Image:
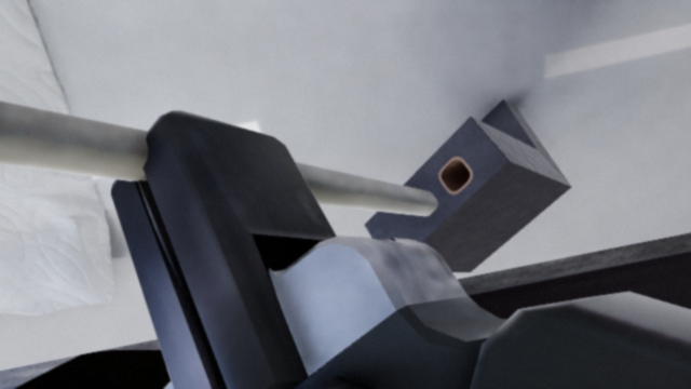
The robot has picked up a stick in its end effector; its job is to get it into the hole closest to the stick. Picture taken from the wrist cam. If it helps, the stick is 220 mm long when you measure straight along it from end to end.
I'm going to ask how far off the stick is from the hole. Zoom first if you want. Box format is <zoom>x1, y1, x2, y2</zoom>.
<zoom>370, 140, 510, 280</zoom>
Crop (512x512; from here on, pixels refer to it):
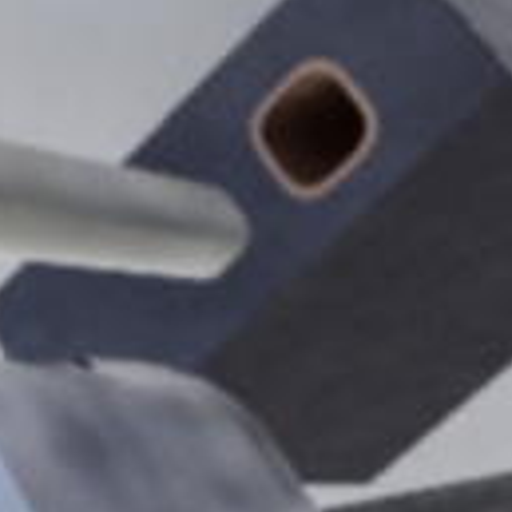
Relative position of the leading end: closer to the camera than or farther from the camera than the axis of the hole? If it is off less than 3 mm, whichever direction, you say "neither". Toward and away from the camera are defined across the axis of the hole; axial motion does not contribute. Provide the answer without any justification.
neither
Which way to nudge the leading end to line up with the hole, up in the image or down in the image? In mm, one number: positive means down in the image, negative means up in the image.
-9.0
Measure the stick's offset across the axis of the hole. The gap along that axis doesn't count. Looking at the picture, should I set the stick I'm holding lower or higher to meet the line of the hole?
higher
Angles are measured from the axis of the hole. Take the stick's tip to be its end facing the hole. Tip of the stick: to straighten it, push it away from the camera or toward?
Toward
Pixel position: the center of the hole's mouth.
[312, 128]
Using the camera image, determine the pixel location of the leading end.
[211, 233]
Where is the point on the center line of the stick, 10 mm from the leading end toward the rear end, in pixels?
[143, 221]
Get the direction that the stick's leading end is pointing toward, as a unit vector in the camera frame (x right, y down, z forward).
[0.57, 0.09, 0.81]
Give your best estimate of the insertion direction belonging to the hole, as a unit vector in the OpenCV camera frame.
[0.65, 0.12, 0.75]
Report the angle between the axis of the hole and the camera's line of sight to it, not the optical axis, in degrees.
30
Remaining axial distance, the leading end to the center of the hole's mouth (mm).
9.6 mm
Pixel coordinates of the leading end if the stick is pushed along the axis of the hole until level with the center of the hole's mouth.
[280, 247]
